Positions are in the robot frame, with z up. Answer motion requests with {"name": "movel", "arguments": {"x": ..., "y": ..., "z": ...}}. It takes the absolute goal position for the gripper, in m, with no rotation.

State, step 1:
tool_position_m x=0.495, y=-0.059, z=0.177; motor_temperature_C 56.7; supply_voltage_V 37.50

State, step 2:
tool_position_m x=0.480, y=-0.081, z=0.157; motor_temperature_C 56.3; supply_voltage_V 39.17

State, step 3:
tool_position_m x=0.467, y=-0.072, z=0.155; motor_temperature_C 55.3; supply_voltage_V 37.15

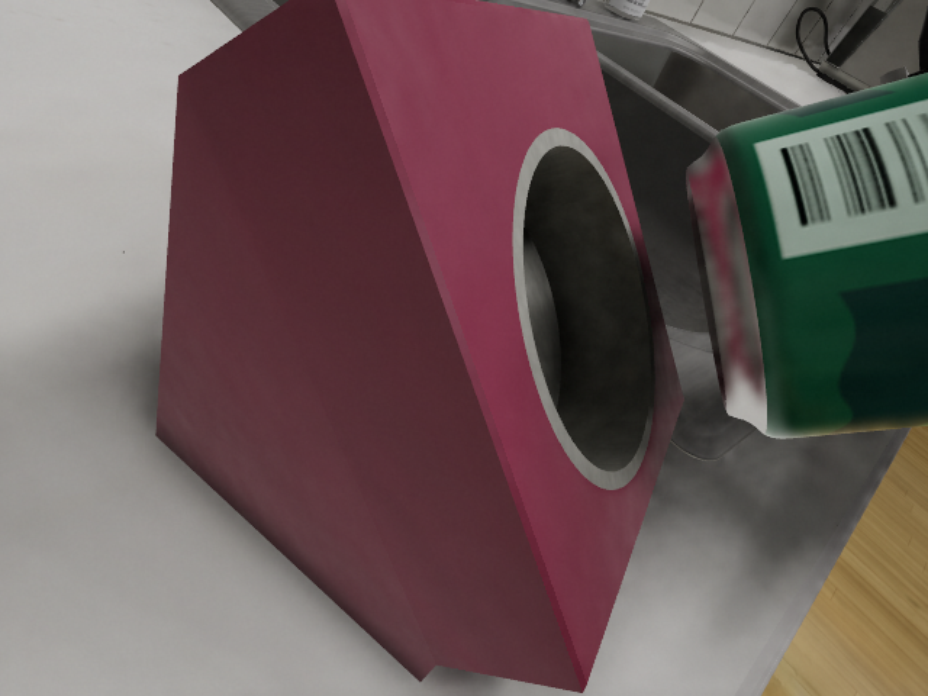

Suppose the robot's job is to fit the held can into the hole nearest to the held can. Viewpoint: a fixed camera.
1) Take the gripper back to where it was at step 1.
{"name": "movel", "arguments": {"x": 0.495, "y": -0.059, "z": 0.177}}
